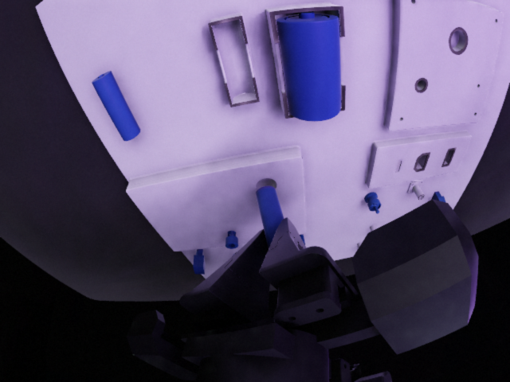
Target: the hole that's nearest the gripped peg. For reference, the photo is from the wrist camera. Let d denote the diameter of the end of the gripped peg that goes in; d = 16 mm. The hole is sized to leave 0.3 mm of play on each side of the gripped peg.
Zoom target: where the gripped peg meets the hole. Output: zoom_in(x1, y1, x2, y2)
zoom_in(220, 160, 320, 260)
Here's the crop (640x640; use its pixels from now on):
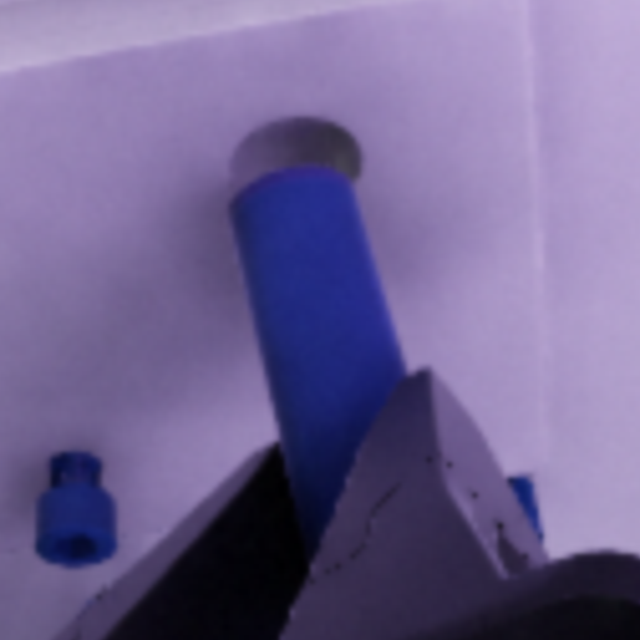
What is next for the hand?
Tilt the gripped peg's rear end 6° left and 10° closer to the camera, pivoting on its leading end. Shift the gripped peg 1.3 mm right and 2.2 mm farther from the camera. Then push it straight in.
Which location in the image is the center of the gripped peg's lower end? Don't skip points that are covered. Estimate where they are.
[290, 201]
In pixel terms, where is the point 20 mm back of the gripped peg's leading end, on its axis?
[327, 342]
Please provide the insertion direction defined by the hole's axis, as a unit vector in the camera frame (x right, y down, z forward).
[-0.06, -0.72, 0.69]
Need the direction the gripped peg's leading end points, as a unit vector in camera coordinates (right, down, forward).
[-0.19, -0.81, 0.55]
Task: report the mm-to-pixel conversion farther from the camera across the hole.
5.5
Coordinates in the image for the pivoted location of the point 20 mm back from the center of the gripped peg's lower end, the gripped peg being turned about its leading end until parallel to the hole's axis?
[306, 329]
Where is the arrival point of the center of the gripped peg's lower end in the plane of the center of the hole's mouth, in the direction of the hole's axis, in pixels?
[284, 156]
